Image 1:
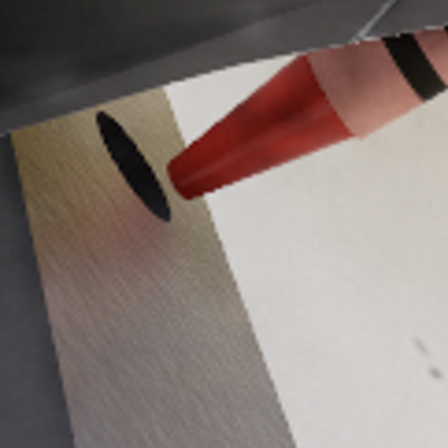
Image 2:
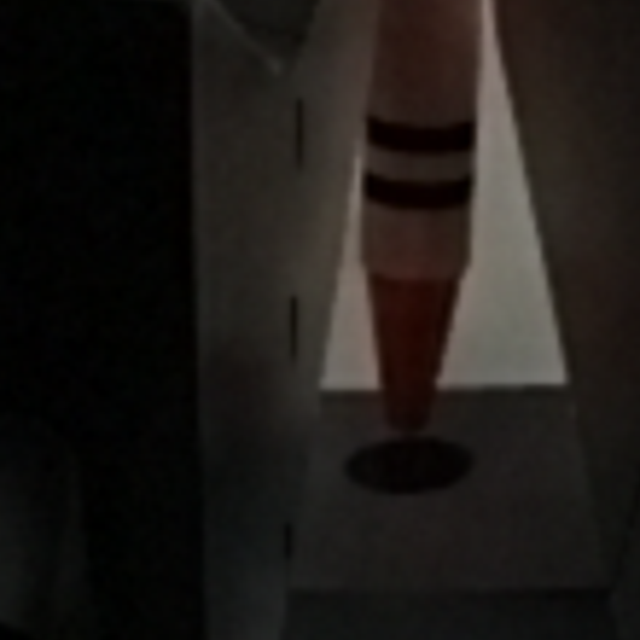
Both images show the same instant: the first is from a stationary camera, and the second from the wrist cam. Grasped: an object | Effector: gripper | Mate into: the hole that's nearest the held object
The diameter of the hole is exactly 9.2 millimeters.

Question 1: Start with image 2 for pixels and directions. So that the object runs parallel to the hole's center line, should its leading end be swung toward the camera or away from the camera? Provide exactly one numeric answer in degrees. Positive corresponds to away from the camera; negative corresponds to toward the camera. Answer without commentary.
-1
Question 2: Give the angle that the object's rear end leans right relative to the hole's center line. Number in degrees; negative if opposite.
+5
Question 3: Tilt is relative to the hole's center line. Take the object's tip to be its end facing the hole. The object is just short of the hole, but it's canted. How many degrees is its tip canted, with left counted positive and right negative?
+5°
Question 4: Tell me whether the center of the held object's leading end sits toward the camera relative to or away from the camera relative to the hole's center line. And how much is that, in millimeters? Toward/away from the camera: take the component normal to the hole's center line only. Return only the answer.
Away, 3.8 mm
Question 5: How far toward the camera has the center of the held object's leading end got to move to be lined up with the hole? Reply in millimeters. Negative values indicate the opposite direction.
+3.8
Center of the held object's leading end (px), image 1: [176, 183]
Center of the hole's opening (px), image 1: [134, 165]
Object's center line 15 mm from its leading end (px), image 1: [354, 78]
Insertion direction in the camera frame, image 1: [-0.83, 0.56, 0.08]
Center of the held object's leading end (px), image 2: [406, 426]
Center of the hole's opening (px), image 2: [409, 465]
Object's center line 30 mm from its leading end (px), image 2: [424, 33]
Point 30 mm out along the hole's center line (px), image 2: [386, 62]
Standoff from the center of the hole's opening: 1.3 mm
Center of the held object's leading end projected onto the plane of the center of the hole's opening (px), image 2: [407, 442]
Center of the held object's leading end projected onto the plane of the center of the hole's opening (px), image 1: [161, 192]
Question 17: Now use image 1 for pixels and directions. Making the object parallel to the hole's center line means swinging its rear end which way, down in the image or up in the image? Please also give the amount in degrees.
Up, 3 degrees
